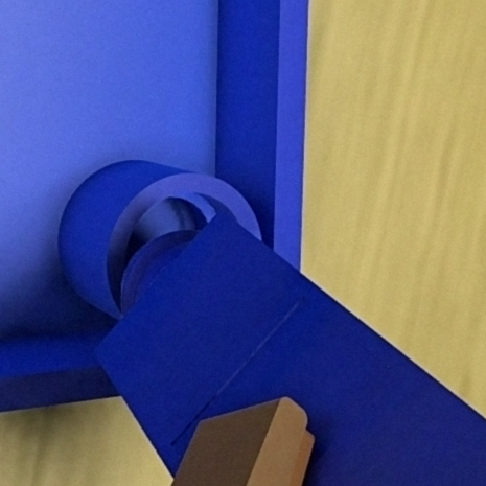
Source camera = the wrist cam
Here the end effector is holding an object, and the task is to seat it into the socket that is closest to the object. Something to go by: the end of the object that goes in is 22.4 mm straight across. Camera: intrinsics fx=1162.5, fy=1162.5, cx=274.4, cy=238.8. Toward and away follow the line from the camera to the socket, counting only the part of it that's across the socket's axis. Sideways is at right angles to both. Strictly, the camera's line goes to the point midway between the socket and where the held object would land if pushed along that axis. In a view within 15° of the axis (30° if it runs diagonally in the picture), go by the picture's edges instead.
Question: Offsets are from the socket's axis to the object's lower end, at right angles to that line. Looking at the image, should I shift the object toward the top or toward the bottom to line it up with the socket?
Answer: Shift it toward the top of the image.
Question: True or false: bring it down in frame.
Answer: False
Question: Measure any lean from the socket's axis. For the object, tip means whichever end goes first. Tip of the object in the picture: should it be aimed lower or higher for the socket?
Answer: lower
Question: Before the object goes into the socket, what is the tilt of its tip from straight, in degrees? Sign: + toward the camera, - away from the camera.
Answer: -4.1°
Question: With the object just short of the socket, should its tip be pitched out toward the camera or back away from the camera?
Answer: Out toward the camera
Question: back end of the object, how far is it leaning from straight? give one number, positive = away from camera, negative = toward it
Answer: -4.1°
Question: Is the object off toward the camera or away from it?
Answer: toward
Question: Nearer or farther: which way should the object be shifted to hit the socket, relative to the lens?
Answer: Farther
